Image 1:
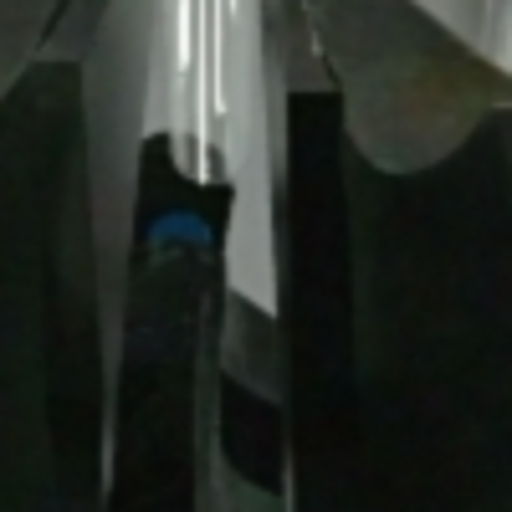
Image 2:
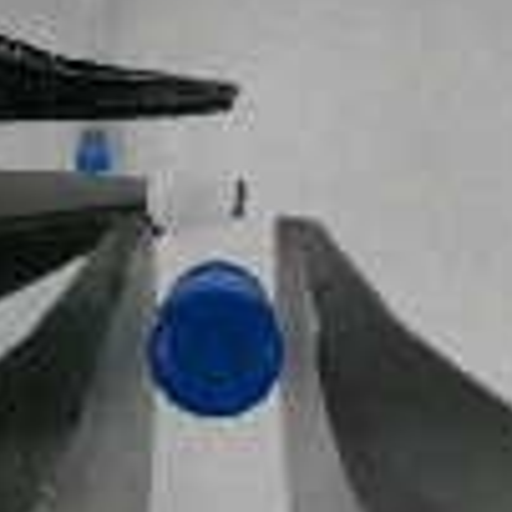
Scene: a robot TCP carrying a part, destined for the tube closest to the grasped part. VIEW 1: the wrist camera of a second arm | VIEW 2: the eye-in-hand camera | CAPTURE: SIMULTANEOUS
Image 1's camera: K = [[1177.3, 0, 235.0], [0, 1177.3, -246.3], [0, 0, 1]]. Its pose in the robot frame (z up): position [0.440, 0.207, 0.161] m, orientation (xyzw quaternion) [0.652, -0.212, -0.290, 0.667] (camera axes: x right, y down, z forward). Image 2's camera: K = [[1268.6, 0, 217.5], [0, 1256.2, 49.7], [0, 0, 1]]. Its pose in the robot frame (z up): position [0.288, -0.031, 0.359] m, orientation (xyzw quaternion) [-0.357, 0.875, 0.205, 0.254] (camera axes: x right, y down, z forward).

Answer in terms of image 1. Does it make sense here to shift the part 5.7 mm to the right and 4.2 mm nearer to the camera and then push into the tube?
Yes. It's already straight, so go ahead.
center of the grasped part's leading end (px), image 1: [179, 238]
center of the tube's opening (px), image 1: [212, 147]
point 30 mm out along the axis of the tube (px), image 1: [214, 248]
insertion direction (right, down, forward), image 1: [0.00, -0.77, -0.63]
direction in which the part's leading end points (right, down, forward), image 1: [0.00, -0.77, -0.64]
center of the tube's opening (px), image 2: [191, 198]
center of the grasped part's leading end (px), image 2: [217, 306]
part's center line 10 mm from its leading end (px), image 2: [216, 333]
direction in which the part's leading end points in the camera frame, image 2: [0.01, -0.07, 1.00]
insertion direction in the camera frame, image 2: [0.02, -0.06, 1.00]
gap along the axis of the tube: 33.6 mm
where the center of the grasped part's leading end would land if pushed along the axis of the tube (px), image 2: [222, 241]
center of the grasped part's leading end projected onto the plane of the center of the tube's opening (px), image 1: [173, 124]
